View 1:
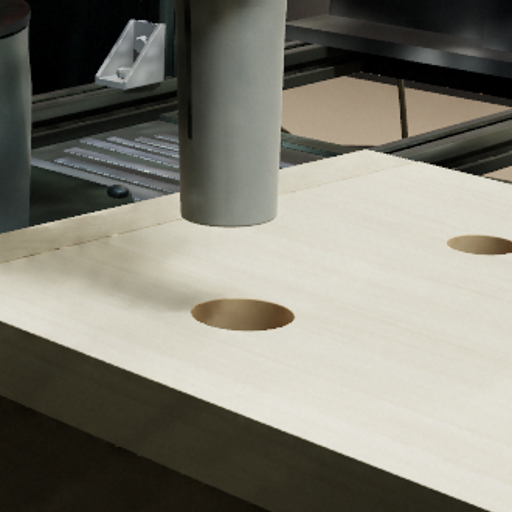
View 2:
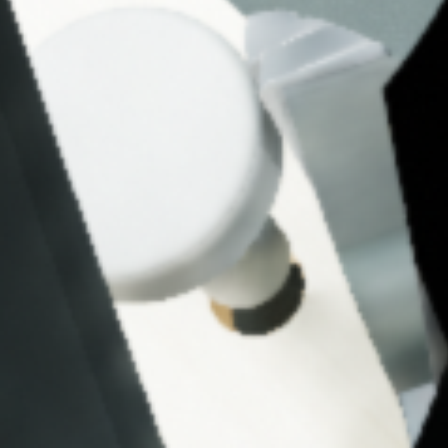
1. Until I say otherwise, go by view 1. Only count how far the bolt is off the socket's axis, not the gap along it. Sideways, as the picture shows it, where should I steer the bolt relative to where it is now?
Further right
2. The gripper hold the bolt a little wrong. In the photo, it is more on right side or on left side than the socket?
Left side
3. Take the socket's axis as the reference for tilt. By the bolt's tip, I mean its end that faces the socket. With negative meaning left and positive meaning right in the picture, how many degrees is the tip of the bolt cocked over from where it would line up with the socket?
2°
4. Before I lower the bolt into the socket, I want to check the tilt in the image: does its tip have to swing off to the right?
No
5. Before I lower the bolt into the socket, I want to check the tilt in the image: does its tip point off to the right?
Yes
